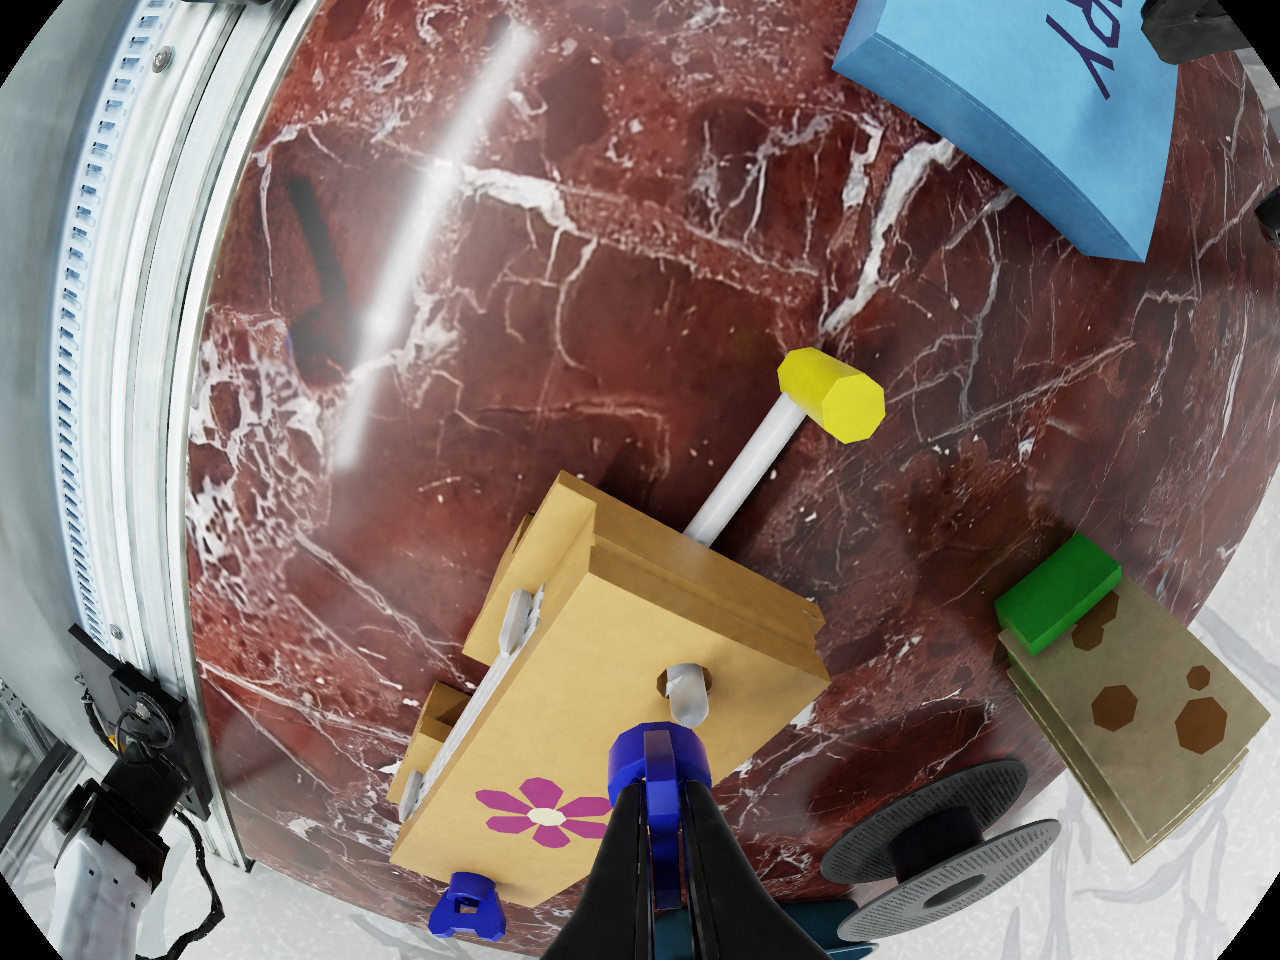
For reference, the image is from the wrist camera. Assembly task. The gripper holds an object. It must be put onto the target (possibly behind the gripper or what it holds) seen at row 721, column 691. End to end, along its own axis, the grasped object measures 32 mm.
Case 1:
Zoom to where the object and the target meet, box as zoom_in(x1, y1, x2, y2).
zoom_in(520, 690, 750, 920)
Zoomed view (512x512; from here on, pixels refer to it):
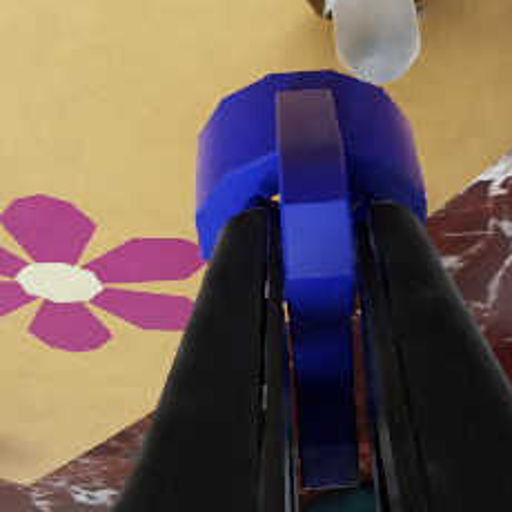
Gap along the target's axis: 10.1 mm
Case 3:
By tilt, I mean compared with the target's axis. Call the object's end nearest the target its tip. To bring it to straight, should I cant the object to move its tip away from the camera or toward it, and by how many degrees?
Tip toward the camera, 13°
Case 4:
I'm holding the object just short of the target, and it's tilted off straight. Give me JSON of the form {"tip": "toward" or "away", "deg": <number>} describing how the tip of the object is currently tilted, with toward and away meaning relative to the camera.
{"tip": "away", "deg": 13}
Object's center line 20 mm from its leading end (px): x=317, y=291
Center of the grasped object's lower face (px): x=305, y=148
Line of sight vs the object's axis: 41 degrees
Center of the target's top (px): x=381, y=69
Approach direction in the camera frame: [-0.03, -0.40, 0.92]
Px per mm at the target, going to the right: 9.4
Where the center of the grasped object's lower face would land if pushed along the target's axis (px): x=300, y=73
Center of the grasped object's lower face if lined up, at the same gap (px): x=391, y=143
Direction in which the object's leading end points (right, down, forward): [-0.02, -0.18, 0.98]
